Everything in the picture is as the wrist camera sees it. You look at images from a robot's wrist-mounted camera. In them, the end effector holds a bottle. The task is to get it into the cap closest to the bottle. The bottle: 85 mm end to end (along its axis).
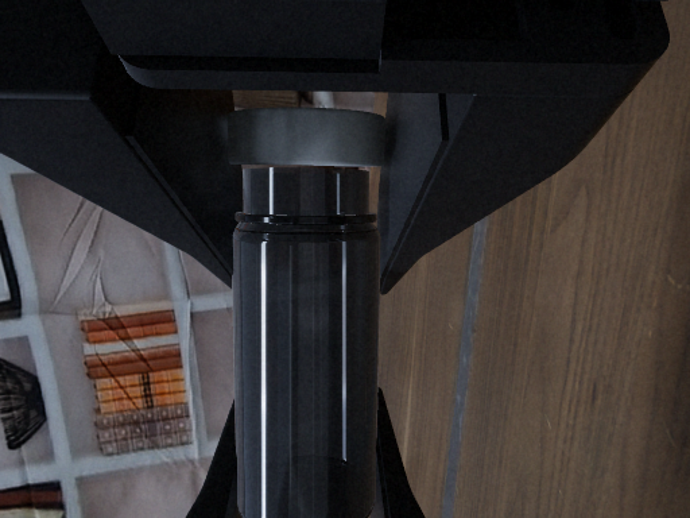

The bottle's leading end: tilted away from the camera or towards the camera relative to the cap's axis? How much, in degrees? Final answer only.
Away, 3°
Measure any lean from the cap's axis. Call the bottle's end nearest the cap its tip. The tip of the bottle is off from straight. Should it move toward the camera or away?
toward
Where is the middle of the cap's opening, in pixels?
(307, 165)
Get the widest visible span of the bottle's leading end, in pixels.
126 px
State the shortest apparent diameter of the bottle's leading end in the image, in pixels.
6 px
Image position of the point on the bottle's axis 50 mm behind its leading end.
(306, 370)
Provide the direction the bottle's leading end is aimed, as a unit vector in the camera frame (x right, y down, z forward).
[0.01, -0.99, -0.13]
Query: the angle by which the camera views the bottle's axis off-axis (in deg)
88°
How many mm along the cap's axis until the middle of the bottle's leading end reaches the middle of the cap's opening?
1.3 mm
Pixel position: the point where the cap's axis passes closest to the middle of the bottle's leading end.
(307, 171)
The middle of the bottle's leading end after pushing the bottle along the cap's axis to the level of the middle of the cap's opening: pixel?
(306, 165)
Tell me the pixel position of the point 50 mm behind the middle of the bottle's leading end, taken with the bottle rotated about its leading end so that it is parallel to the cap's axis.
(306, 366)
